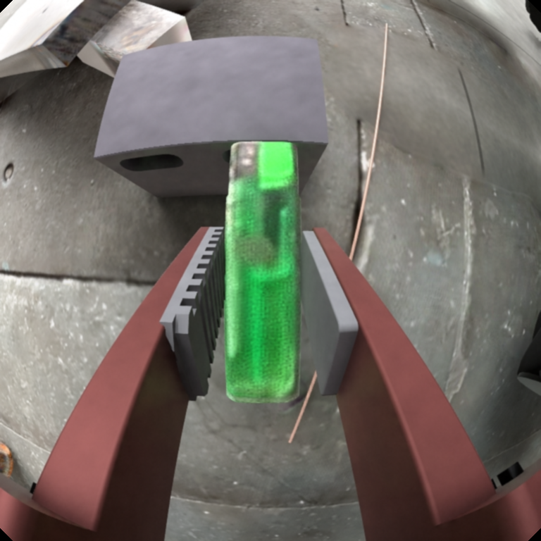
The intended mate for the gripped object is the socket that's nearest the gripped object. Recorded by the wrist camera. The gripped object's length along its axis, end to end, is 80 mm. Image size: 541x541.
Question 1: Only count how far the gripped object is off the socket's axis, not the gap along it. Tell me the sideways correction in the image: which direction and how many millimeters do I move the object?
Left, 2.0 mm
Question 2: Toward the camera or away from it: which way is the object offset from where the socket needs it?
Toward
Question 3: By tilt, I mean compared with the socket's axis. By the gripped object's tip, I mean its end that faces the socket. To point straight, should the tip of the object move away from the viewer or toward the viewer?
toward
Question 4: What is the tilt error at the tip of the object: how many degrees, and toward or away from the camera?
4° away from the camera
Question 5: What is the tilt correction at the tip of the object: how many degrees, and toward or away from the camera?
4° toward the camera
